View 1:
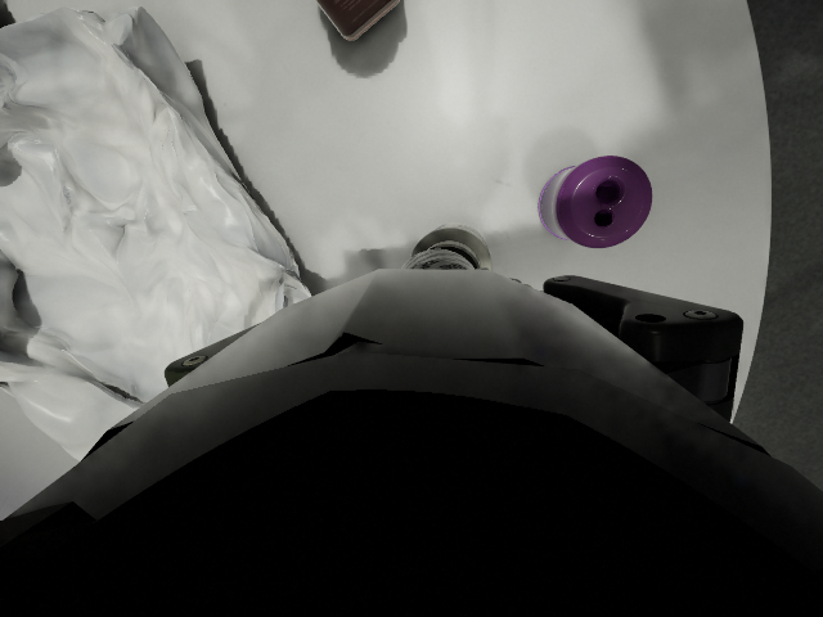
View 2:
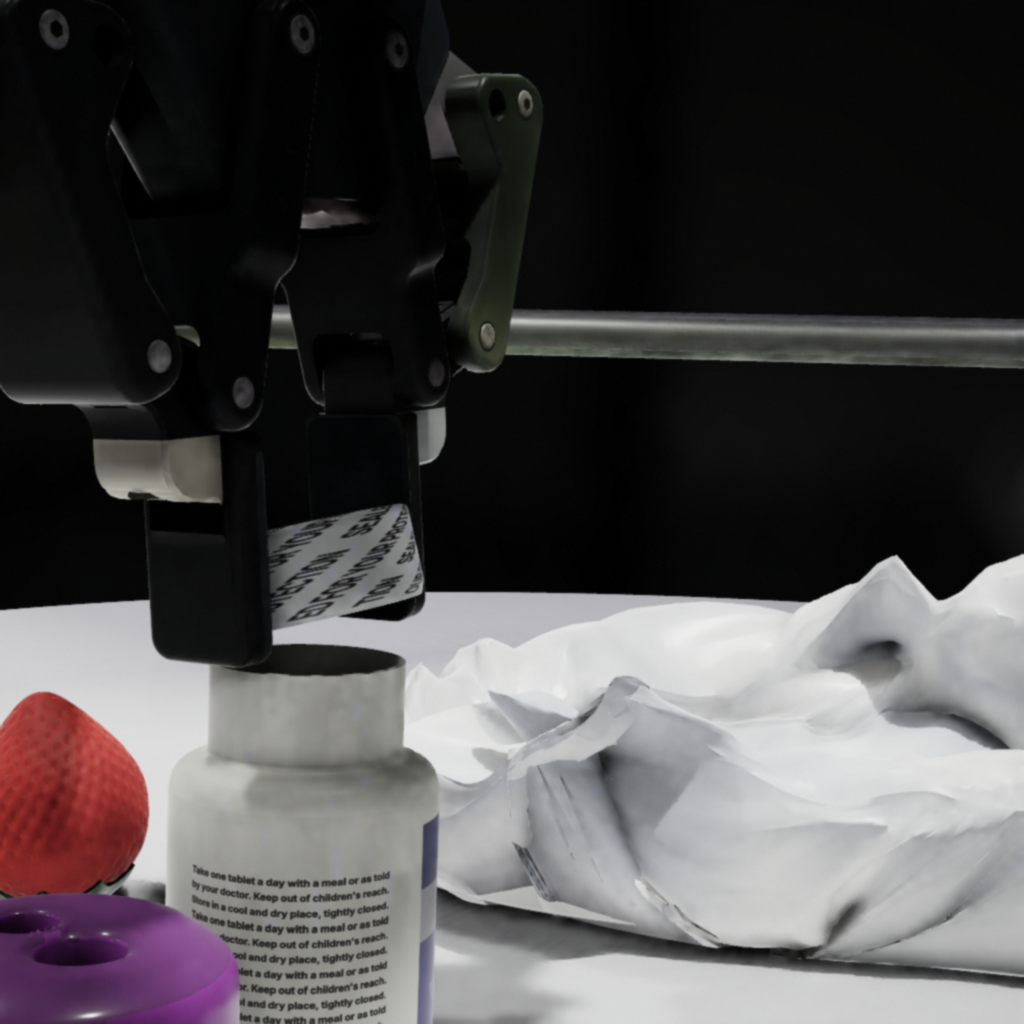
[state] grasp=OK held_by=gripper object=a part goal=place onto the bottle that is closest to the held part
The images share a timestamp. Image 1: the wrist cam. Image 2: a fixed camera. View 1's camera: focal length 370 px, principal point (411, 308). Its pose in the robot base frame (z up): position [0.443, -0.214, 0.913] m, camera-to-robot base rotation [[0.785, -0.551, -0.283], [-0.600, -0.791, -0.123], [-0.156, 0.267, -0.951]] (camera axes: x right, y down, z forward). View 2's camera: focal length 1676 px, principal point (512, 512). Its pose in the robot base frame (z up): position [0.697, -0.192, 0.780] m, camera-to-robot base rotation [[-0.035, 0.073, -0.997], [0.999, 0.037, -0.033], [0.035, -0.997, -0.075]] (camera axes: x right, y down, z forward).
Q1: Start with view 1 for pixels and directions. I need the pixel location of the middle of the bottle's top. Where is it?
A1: (447, 278)
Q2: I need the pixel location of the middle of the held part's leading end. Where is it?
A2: (437, 286)
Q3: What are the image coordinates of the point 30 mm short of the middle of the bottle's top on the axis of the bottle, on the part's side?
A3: (442, 291)
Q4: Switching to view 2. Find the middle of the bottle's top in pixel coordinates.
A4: (308, 659)
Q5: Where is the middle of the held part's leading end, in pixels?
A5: (315, 617)
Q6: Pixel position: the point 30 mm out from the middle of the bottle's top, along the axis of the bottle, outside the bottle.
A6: (312, 485)
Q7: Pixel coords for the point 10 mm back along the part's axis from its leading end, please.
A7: (303, 561)
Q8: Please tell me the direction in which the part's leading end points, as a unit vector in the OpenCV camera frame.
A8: [0.21, 0.98, 0.00]
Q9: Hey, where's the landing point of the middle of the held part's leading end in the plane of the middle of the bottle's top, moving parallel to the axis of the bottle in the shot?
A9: (314, 654)
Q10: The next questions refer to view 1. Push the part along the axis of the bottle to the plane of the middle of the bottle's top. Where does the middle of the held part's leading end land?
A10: (438, 283)
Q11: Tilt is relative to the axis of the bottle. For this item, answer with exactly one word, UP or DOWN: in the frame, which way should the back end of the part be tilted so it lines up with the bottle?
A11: UP
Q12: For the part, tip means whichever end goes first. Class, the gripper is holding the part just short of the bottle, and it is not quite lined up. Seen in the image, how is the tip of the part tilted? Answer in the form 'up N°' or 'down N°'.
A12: up 14°
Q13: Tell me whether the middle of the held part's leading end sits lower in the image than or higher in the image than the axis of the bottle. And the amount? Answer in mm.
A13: 3 mm lower
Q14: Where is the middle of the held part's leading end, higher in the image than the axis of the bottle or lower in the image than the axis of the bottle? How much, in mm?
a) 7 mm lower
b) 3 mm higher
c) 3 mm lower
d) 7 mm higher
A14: c
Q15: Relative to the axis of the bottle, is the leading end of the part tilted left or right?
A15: Left
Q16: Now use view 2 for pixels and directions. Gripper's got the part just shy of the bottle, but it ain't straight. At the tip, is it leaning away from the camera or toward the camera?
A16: Toward
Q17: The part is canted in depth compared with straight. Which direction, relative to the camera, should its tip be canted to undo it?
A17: Away from the camera
